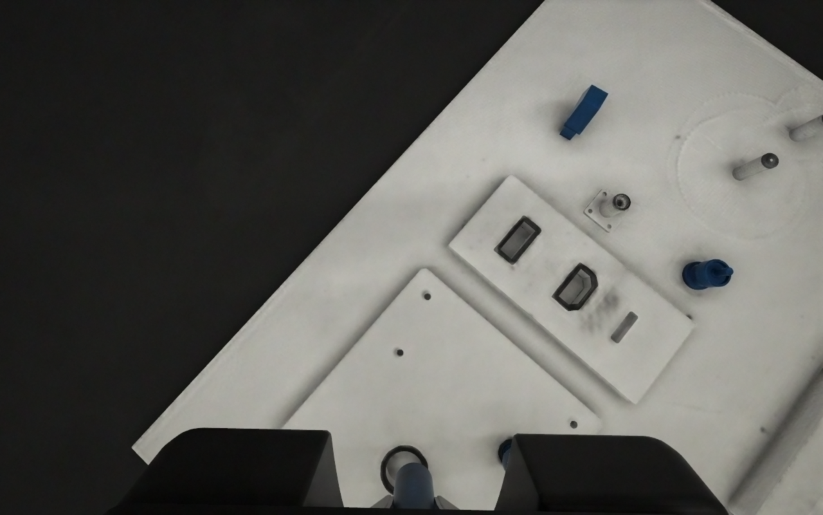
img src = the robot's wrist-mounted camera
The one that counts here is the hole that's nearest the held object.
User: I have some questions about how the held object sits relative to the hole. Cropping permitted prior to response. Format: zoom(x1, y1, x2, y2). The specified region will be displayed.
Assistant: zoom(360, 415, 460, 515)
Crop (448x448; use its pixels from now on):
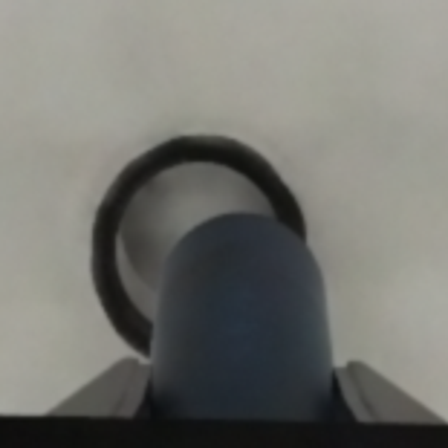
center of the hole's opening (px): (199, 250)
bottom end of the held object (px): (241, 300)
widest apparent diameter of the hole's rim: 179 px
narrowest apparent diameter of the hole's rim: 167 px
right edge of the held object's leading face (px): (326, 300)
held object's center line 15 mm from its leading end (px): (241, 377)
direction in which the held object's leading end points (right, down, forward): [0.00, 0.13, 0.99]
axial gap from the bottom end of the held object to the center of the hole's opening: 13.9 mm
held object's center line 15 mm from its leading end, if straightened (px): (243, 373)
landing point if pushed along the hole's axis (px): (240, 242)

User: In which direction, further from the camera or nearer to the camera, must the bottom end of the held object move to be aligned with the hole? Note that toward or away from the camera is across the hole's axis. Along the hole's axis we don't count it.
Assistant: further

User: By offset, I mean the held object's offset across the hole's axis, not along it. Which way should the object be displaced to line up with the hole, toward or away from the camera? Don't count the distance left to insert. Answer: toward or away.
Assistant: away

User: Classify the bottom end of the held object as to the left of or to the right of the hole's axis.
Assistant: right

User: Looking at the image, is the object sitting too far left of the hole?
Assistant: No
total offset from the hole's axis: 4.2 mm
